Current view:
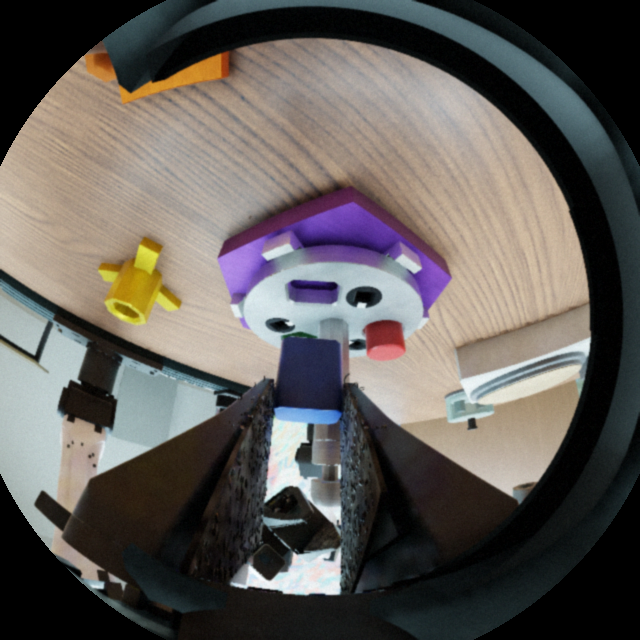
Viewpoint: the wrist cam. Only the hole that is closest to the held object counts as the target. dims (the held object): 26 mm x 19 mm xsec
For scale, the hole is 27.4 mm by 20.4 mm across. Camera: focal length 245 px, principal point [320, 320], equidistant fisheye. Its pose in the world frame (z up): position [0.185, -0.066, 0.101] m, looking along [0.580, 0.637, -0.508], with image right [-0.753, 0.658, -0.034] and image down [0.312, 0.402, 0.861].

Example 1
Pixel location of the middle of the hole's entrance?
[313, 294]
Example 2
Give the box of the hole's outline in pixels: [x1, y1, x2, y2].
[285, 280, 341, 306]
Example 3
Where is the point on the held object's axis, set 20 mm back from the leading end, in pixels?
[308, 389]
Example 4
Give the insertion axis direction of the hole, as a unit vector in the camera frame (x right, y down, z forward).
[0.03, -0.86, 0.51]
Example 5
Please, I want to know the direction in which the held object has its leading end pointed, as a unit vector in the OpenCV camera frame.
[0.02, -0.77, 0.64]
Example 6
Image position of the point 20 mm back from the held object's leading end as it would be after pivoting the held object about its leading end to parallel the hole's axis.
[308, 391]
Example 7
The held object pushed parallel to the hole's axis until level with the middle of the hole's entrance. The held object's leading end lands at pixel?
[314, 290]
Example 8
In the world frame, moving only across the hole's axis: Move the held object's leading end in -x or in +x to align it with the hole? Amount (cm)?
0.3 cm +x
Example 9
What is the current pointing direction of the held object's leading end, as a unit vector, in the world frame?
[0.11, 0.11, -0.99]
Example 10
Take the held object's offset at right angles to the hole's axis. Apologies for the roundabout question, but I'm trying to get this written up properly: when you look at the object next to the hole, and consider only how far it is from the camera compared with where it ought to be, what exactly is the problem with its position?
It's too close to the camera
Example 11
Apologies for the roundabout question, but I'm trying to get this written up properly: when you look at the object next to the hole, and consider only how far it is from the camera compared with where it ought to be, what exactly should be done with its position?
Move it farther from the camera
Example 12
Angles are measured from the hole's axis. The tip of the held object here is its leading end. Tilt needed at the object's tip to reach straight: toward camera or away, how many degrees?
Toward, 9°
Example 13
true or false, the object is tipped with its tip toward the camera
false
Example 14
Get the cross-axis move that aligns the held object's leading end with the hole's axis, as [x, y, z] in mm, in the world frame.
[2.8, 2.3, 0.0]
